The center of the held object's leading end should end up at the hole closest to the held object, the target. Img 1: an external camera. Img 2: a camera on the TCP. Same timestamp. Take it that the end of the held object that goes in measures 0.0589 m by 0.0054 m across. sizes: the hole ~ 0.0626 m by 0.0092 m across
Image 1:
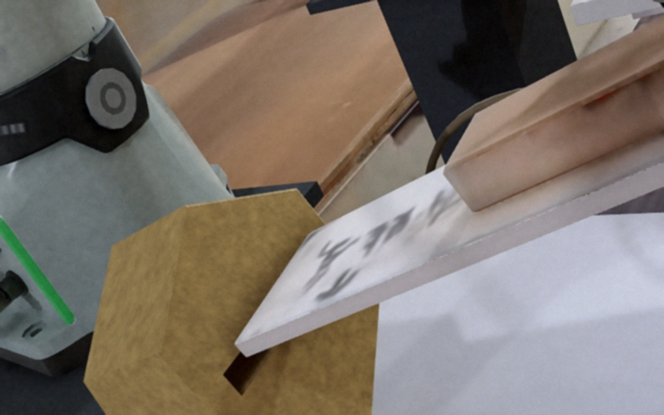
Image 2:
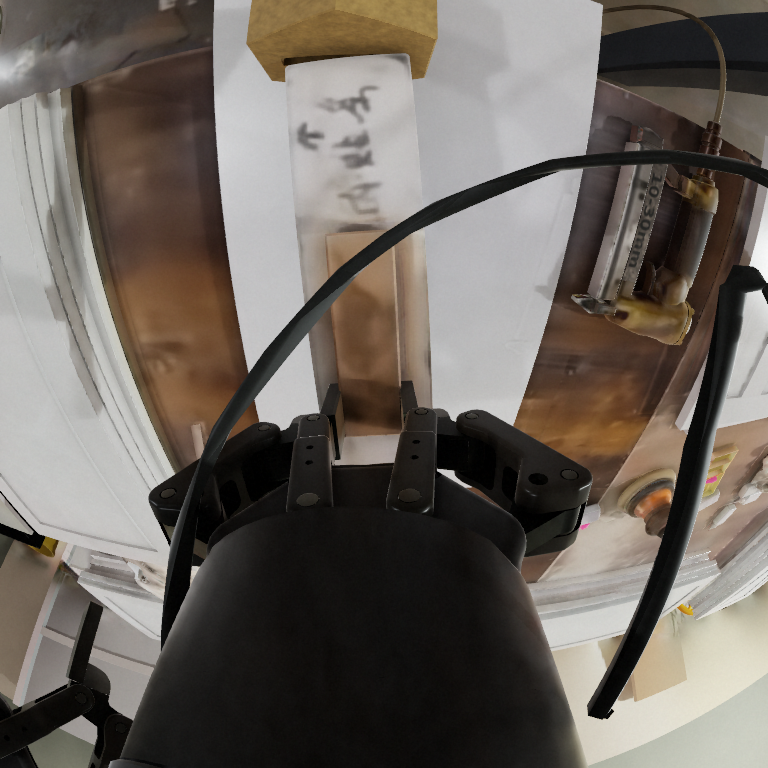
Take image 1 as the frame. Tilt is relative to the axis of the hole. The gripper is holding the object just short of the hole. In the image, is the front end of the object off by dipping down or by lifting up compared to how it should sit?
down
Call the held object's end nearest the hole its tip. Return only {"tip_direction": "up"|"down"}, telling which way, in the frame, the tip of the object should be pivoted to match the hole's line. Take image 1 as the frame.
{"tip_direction": "up"}
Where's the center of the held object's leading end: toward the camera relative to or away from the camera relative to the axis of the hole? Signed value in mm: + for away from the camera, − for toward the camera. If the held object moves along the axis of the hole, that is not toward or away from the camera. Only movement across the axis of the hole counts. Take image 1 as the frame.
-1.6
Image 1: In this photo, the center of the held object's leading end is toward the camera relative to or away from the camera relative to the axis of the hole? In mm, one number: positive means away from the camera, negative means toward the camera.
-1.6
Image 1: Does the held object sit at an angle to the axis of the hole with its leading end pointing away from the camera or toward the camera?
Toward
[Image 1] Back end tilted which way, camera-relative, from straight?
Away from the camera.
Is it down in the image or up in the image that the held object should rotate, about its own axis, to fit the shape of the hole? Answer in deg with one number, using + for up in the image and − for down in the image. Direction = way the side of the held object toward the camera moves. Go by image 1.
1
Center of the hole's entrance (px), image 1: [281, 318]
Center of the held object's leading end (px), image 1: [278, 291]
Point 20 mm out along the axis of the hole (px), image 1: [321, 304]
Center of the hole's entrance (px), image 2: [343, 58]
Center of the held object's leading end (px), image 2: [347, 58]
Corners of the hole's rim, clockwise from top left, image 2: [279, 58], [408, 55], [406, 62], [283, 65]
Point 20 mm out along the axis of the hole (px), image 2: [342, 91]
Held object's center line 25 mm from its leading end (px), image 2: [349, 103]
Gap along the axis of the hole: 4.7 mm
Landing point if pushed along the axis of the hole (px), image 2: [347, 51]
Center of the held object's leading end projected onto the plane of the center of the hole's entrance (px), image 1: [269, 295]
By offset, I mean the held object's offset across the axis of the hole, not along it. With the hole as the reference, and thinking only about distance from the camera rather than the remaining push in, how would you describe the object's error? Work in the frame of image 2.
Closer to the camera than the target
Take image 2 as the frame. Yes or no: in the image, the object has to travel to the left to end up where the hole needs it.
Yes
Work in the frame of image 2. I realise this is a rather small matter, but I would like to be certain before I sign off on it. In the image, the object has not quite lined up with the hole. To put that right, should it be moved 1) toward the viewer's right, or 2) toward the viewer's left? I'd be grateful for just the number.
2
